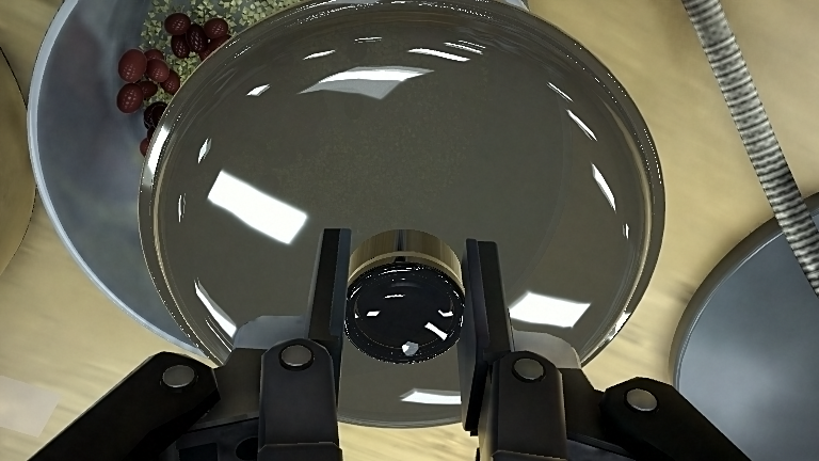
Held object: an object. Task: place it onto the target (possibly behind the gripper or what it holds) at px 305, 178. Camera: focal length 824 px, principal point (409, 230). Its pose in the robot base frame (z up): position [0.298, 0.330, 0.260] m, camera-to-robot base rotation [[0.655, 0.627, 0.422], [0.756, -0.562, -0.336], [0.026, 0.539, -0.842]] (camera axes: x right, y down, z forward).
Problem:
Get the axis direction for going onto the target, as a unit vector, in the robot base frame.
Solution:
[0.00, 0.00, -1.00]

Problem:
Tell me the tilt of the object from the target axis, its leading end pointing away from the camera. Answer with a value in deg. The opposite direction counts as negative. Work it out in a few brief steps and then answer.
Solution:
If it were straight, the object would be seen about 33° from end-on
It's seen about 34° from end-on
Its tail end leans 34 - 33 = 1° farther from the camera, so its leading end points closer to the camera
So: -1

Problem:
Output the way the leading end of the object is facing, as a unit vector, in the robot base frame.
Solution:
[0.00, 0.02, -1.00]

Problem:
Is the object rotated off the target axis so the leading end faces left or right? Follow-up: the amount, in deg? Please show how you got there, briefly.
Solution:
Leading end at (403, 239)
20 mm back along its center line: (403, 292)
If it were straight, that would be at (404, 290)
The difference has a component of 1.0 px left
At about 4.63 px/mm, that's 1.0 / 4.63 = 0.2 mm
Its tail end leans asin(0.2 / 20) = 1° that way, so its leading end points right
So: 1° right

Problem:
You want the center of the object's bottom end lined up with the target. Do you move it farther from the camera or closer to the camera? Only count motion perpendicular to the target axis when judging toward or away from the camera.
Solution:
closer

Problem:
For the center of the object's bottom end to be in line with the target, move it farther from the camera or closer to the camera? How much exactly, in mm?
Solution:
12.5 mm closer
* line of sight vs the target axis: 29°
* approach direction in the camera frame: [-0.03, -0.54, 0.84]
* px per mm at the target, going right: 4.4
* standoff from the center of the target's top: 4.6 mm
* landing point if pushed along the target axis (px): (402, 229)
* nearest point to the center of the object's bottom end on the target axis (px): (303, 187)
